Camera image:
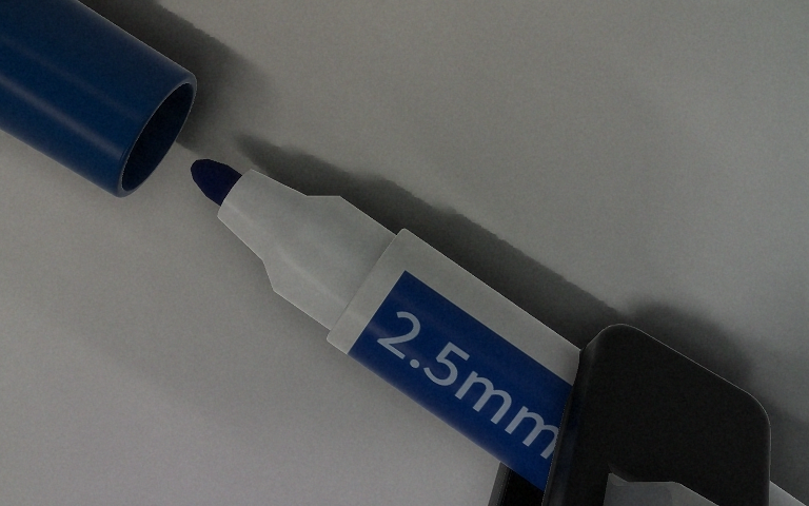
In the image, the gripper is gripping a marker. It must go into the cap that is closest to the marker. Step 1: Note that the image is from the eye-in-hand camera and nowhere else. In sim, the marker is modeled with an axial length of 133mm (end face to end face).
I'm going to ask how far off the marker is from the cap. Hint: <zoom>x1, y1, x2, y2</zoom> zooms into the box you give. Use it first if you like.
<zoom>50, 0, 430, 380</zoom>
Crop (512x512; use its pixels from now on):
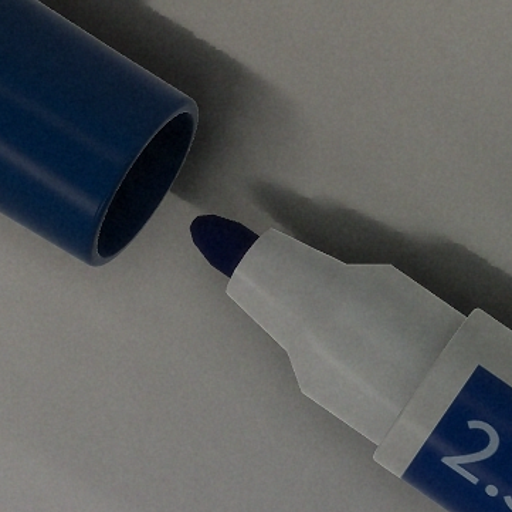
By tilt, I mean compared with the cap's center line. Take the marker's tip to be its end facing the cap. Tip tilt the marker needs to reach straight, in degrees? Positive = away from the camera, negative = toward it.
-2.4°
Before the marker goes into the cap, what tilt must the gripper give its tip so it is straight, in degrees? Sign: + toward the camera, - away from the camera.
+2.4°
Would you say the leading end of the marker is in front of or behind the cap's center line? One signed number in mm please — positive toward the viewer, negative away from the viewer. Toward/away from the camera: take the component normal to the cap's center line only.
-2.7
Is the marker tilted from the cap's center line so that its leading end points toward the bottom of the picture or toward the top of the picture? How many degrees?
3.4 degrees up
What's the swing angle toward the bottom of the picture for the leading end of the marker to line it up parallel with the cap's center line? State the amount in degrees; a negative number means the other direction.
3.4
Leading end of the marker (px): [192, 221]
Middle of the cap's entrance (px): [146, 185]
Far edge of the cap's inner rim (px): [163, 196]
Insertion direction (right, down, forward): [-0.85, -0.52, -0.03]
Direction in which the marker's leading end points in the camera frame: [-0.82, -0.57, 0.02]
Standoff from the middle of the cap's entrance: 4.2 mm
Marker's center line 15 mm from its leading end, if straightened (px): [343, 313]
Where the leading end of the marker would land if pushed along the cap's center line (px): [150, 195]
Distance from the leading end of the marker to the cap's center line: 2.8 mm
